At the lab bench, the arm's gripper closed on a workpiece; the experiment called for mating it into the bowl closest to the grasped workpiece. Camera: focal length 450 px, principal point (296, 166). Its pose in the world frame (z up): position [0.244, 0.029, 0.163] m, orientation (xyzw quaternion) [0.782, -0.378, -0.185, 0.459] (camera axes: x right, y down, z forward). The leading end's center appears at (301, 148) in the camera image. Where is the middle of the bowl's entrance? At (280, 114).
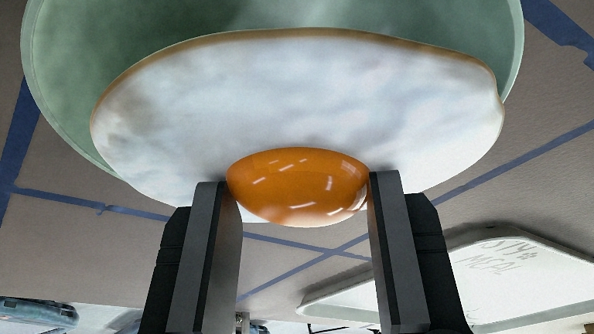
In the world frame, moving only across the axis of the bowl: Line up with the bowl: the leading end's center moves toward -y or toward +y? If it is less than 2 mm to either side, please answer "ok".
+y

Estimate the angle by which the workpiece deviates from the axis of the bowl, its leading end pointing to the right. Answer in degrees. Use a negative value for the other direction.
1

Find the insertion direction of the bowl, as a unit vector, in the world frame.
[0.00, 0.00, -1.00]

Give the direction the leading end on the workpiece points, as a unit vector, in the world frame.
[0.11, 0.07, -0.99]

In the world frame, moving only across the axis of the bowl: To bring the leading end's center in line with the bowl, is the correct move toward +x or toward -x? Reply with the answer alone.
-x

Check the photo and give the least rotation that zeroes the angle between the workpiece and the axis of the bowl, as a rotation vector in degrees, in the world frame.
[-4, 6, 0]

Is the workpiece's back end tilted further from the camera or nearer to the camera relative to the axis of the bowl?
Further

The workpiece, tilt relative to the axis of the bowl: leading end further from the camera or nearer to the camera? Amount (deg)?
Nearer, 7°
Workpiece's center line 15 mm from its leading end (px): (303, 205)
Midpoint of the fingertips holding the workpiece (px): (300, 219)
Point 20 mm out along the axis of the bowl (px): (283, 180)
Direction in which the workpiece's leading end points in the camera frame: [-0.04, -0.92, 0.40]
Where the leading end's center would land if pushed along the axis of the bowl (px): (298, 113)
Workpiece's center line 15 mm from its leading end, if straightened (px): (305, 202)
